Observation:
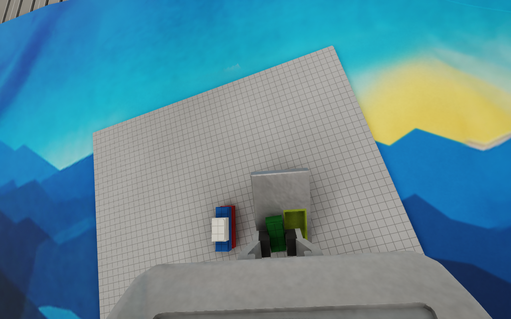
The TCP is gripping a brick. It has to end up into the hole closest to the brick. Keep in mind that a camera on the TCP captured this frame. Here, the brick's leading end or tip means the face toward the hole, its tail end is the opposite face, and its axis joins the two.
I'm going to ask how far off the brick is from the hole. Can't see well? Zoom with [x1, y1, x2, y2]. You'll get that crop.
[230, 180, 330, 280]
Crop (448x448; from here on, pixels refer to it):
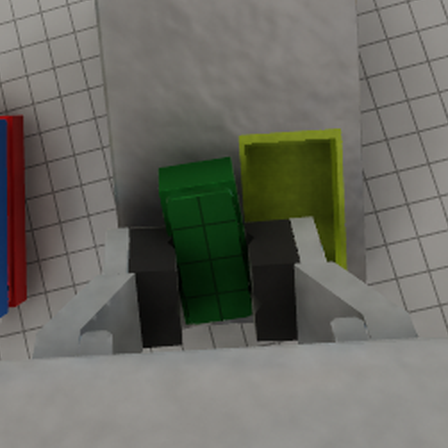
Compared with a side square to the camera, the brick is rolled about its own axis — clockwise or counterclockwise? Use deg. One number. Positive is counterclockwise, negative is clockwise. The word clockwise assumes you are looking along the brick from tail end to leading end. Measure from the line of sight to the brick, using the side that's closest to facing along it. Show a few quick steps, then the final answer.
Across its leading end, its midline runs from (171, 233) to (242, 222)
Square to the camera, that would run from (170, 230) to (243, 224)
So it's rolled about 4° counterclockwise
So: +4
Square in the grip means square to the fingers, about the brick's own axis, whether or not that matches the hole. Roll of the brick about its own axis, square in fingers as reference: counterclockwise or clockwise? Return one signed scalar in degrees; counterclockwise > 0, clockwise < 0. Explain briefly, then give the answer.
Across its leading end, its midline runs from (171, 233) to (242, 222)
Square in the fingers, that would run from (170, 230) to (243, 225)
So it's rolled about 6° counterclockwise
So: +6
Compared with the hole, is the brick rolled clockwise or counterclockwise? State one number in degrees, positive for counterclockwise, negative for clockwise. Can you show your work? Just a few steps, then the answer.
Across its leading end, its midline runs from (171, 233) to (242, 222)
Matched to the hole, that would run from (170, 230) to (243, 225)
So it's rolled about 6° counterclockwise
So: +6
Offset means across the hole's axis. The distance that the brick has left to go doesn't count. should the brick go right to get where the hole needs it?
yes
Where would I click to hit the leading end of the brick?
(206, 227)
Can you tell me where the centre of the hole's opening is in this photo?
(294, 215)
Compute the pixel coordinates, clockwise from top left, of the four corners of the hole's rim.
(244, 144), (336, 137), (342, 283), (254, 288)
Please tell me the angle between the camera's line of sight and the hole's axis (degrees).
33°
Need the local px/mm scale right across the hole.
4.6
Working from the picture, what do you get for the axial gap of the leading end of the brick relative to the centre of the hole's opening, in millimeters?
1.5 mm
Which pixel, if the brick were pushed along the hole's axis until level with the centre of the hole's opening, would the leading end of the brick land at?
(206, 223)
